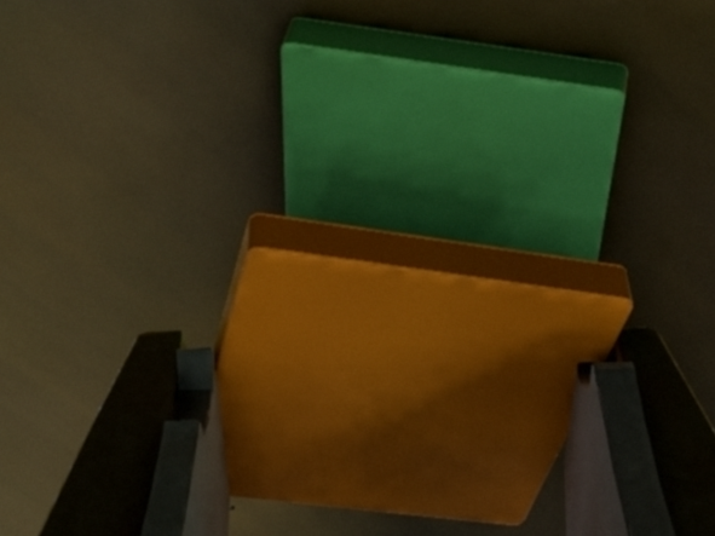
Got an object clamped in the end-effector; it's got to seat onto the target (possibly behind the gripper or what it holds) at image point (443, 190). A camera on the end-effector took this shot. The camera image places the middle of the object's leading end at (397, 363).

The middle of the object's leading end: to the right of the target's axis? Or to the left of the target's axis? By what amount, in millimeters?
0.4 mm left
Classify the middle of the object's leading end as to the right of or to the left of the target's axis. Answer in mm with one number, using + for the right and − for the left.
-0.4
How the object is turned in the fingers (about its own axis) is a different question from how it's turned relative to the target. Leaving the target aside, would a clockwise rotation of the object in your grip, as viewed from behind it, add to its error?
Yes
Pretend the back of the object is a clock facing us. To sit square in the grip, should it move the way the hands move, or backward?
It should move backward, 14°.
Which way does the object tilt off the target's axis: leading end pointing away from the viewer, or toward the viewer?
away
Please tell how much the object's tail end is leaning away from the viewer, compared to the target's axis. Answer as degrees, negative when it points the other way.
-4
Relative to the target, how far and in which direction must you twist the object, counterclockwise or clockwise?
Twist it 13° counterclockwise.
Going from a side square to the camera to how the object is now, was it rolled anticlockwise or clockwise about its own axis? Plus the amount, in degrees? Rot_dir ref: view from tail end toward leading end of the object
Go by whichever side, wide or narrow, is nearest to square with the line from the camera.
16° clockwise
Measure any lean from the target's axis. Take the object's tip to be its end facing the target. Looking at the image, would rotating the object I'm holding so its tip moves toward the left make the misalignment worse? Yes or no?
Yes
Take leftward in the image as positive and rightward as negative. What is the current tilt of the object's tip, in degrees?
12°
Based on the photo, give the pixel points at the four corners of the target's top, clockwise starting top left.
(278, 42), (627, 93), (588, 320), (286, 273)
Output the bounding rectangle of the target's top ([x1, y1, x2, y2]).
[278, 42, 627, 320]
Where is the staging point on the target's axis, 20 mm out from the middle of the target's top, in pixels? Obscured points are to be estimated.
(393, 404)
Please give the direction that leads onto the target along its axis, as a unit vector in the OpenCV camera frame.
[0.15, -0.65, 0.74]
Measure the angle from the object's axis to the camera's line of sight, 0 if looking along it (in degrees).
50
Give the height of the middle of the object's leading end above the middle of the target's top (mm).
16.7
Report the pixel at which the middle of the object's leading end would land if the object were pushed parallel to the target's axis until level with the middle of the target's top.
(438, 188)
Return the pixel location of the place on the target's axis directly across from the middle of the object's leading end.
(402, 365)
